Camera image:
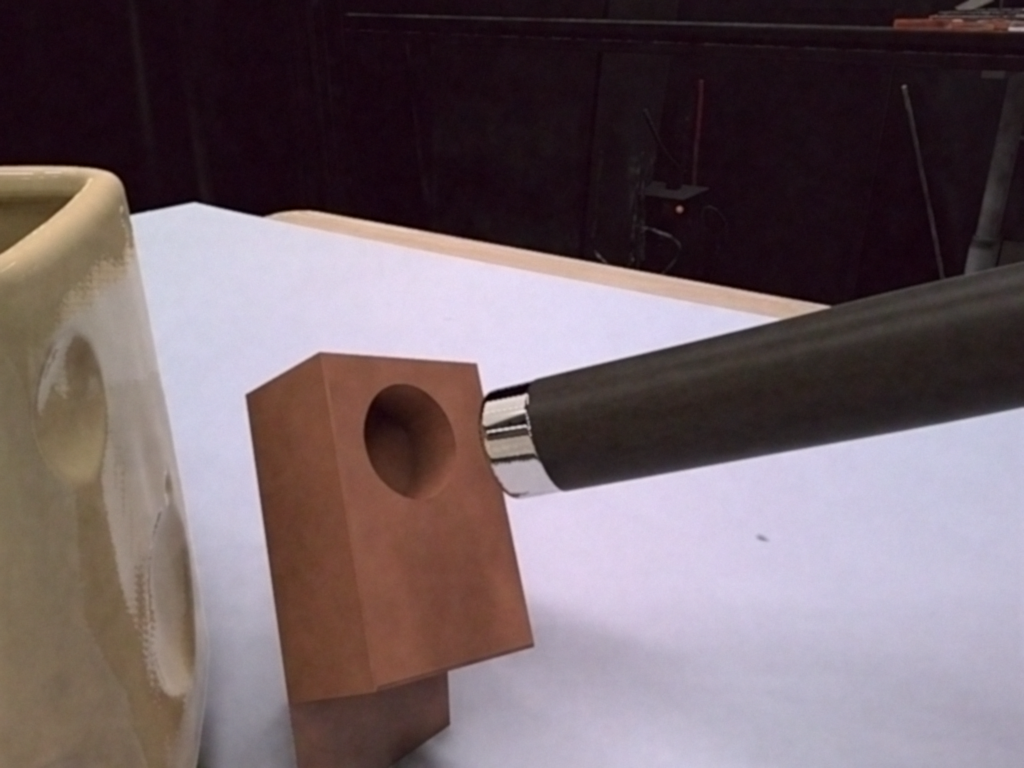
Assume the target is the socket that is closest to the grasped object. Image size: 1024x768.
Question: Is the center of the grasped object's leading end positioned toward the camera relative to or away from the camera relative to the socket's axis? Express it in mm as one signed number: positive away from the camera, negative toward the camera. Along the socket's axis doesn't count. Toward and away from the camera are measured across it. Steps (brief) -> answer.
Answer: Leading end at [499, 445], socket at [411, 440]
Gap along the axis ≈ 16.8 mm
Pushed straight in, it lands at [433, 470]
Its miss has a component of 9.1 px away from the camera
Scale that way ≈ 4.15 px/mm
Offset = 9.1 / 4.15 = 2.2 mm
Answer: +2.2
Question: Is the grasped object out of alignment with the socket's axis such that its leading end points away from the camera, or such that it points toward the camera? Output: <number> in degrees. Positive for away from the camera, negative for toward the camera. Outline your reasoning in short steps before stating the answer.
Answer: If it were straight, the grasped object would be seen about 48° from end-on
It's seen about 68° from end-on
Its back end leans 68 - 48 = 20° away from the camera, so its leading end points toward the camera
Answer: -20
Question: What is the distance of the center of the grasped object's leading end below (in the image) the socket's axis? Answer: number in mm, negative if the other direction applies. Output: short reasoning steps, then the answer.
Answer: Leading end at [499, 445], socket at [411, 440]
Gap along the axis ≈ 16.8 mm
Pushed straight in, it lands at [433, 470]
Its miss has a component of 35.0 px down in the image
Scale that way ≈ 5.67 px/mm
Offset = 35.0 / 5.67 = 6.2 mm
Answer: +6.2
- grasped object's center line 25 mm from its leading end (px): [644, 410]
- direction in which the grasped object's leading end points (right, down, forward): [-0.91, 0.24, 0.35]
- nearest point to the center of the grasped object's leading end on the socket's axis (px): [477, 413]
